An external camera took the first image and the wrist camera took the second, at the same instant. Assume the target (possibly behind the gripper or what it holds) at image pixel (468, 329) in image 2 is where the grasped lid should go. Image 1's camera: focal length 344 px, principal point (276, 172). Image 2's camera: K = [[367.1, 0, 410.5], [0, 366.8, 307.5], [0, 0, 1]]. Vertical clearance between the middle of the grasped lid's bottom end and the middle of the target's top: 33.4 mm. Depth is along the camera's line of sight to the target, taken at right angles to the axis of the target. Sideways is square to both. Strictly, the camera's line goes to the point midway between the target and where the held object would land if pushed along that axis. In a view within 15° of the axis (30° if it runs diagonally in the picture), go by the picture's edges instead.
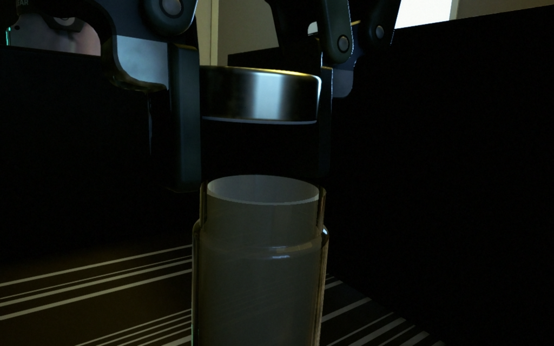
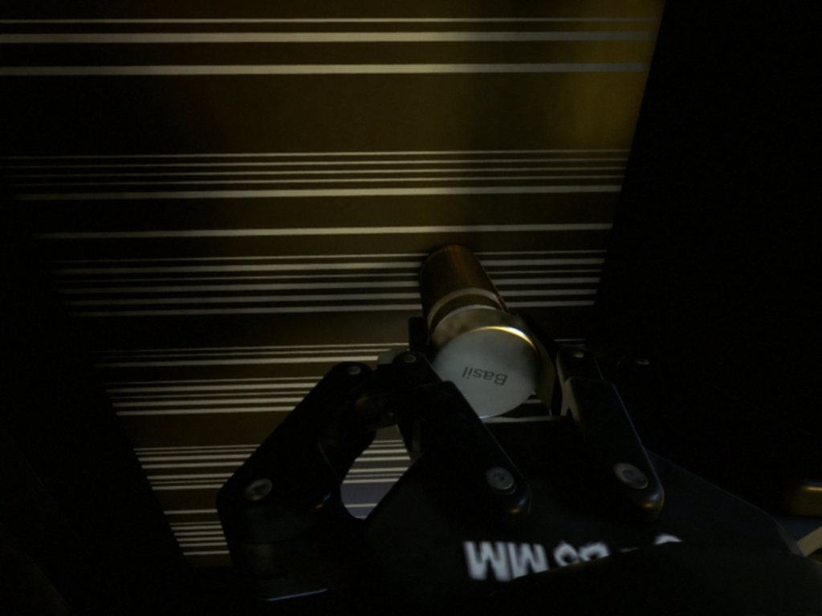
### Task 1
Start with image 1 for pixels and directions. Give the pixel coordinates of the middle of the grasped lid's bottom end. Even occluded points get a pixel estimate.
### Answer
(247, 117)

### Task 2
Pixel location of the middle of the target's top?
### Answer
(261, 222)

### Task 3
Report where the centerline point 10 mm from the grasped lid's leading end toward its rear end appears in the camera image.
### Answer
(248, 84)

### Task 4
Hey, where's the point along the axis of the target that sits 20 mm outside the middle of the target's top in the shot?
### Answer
(265, 162)

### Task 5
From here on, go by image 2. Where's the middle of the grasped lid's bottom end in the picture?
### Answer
(477, 354)

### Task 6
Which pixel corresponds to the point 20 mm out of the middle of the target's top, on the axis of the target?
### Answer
(476, 351)

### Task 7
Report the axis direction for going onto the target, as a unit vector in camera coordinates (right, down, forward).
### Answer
[-0.03, -0.45, 0.89]

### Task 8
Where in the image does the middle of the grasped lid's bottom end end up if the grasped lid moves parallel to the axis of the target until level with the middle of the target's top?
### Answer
(464, 317)

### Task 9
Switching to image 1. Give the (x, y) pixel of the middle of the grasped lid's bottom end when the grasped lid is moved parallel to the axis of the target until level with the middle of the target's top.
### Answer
(243, 217)

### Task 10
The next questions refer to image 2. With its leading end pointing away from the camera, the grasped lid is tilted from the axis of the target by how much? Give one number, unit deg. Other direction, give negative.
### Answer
-1

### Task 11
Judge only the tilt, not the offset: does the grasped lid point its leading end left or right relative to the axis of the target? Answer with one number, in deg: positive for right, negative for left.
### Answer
1

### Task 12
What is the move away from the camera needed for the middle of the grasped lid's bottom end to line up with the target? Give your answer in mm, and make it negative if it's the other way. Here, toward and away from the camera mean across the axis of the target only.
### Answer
8

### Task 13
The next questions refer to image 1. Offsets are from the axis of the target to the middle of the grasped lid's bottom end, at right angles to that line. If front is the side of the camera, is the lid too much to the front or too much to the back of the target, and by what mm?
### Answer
Too much to the back, 5 mm.
